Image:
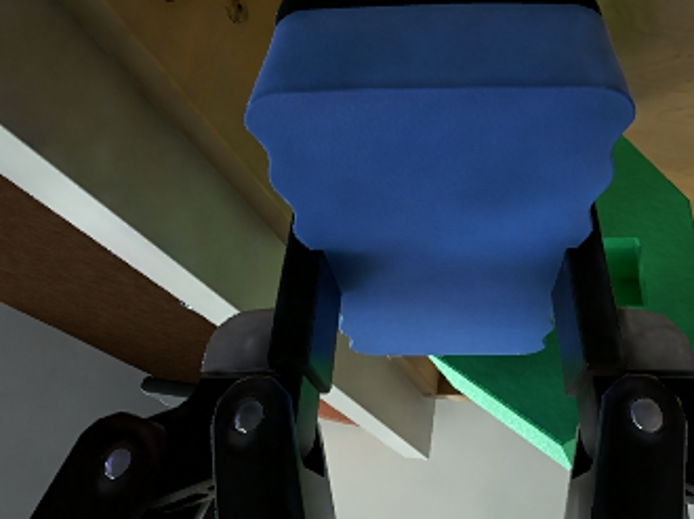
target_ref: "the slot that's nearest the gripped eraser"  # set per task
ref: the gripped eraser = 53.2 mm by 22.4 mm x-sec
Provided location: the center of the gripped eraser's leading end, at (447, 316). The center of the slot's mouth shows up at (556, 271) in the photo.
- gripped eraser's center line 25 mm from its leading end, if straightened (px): (422, 278)
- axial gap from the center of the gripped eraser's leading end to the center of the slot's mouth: 25.0 mm

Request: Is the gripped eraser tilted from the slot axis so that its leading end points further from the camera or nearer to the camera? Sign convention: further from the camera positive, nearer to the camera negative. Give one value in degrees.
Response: 6

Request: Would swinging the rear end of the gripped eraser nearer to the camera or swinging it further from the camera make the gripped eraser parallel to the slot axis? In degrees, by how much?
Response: 6° further

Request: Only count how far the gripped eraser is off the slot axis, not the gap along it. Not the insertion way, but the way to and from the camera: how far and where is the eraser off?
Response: 11.7 mm too close to the camera

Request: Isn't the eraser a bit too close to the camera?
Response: Yes

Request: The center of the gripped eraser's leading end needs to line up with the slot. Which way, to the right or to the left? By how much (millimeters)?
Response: 36.7 mm right

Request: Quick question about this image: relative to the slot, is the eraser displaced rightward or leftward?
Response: It's displaced leftward.

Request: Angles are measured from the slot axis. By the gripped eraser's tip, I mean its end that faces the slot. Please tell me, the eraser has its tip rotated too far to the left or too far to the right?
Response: Too far to the left.
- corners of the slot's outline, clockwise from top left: (479, 241), (639, 237), (648, 306), (474, 305)
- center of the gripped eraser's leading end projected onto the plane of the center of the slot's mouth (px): (467, 346)

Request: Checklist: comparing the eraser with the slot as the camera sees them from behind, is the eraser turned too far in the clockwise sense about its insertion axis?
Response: No
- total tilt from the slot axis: 14°
